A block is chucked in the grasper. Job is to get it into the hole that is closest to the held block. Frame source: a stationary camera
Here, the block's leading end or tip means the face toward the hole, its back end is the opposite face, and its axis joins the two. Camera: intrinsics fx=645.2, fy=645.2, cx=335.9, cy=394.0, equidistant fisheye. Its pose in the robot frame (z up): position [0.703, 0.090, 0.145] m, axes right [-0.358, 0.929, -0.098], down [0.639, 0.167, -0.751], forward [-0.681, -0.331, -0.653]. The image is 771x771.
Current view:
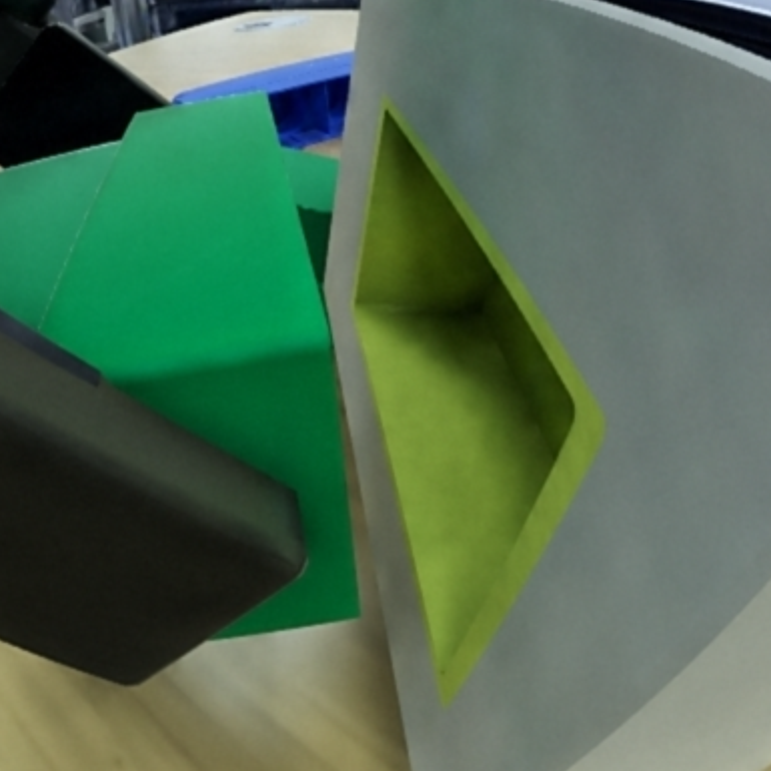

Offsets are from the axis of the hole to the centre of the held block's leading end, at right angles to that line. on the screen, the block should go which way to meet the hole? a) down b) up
a
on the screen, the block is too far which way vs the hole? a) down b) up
b
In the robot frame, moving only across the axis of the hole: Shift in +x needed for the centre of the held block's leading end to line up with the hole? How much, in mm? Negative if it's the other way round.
1
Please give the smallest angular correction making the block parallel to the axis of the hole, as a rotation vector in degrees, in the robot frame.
[-10, -6, -3]
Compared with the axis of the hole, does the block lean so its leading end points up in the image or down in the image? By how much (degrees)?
up, 11°
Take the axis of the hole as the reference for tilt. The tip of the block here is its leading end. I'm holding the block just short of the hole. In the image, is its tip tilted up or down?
Up
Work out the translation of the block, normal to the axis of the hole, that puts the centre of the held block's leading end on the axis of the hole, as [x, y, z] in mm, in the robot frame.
[1.2, -0.4, -4.3]
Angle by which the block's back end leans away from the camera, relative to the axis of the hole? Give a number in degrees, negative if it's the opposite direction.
4
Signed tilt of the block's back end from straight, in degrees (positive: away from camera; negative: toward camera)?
+4°
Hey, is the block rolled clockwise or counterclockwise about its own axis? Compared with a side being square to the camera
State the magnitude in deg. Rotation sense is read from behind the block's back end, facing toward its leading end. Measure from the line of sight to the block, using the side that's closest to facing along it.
clockwise, 31°
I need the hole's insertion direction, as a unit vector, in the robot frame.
[-0.45, 0.87, -0.22]
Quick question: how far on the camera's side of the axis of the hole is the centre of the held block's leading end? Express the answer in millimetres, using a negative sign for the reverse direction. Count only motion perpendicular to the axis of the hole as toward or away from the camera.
2
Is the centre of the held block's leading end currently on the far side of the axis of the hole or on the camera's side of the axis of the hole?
camera's side
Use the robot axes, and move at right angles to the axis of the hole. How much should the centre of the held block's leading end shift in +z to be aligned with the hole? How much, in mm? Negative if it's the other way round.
-4
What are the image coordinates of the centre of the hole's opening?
(412, 333)
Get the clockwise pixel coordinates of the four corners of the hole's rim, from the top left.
(385, 106), (579, 410), (441, 678), (353, 307)
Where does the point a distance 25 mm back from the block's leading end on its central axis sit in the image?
(80, 330)
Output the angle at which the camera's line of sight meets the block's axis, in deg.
88°
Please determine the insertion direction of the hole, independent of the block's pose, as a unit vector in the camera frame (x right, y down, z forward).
[0.99, 0.02, 0.16]
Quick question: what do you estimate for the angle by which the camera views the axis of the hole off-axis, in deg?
74°
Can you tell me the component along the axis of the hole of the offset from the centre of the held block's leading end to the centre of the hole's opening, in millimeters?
13 mm
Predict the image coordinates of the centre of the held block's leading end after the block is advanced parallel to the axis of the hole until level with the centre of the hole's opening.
(418, 296)
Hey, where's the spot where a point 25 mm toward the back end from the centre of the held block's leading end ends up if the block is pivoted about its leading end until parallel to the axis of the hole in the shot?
(73, 286)
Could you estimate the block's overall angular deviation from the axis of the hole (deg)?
12°
